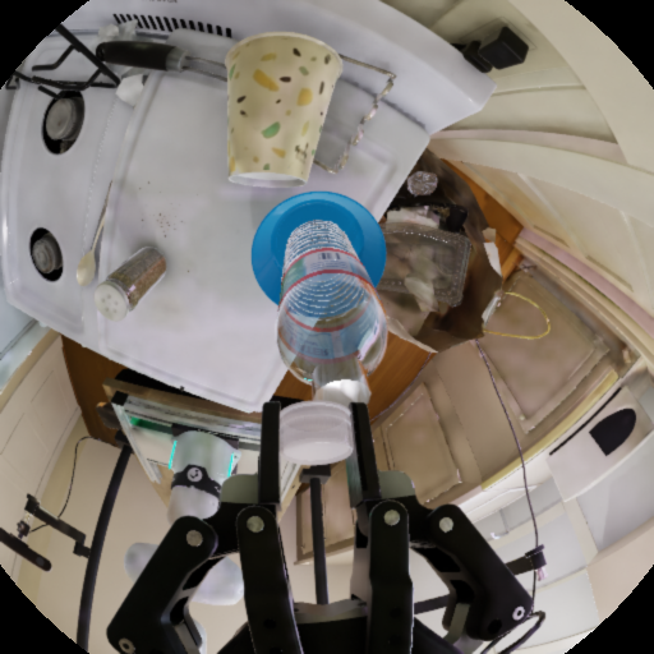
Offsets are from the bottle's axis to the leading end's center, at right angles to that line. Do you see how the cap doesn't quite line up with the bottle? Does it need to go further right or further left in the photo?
It needs to go further right.
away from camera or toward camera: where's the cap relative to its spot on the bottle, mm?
toward camera, 3.8 mm
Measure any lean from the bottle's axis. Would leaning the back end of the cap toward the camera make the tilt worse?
No
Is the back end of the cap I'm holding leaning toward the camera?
No.
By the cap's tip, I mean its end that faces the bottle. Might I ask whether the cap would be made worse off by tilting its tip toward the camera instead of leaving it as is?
Yes
